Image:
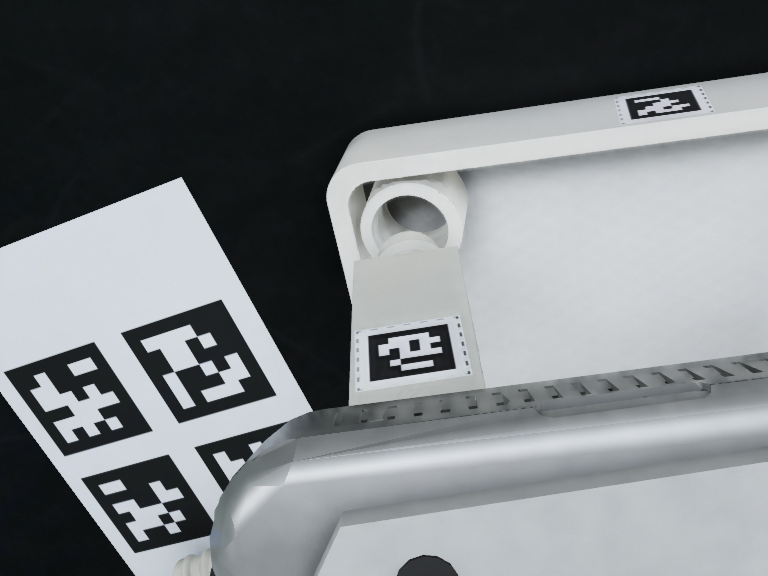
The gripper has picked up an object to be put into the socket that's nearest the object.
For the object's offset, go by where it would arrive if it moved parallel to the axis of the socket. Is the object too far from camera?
Yes
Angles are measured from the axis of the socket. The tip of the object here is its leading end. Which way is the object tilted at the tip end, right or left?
Left
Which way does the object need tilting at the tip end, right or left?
Right
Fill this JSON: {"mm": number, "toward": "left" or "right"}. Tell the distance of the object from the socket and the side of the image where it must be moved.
{"mm": 2.1, "toward": "left"}
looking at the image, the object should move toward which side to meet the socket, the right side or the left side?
the left side
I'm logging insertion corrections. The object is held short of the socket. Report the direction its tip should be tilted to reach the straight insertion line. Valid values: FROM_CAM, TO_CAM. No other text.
TO_CAM
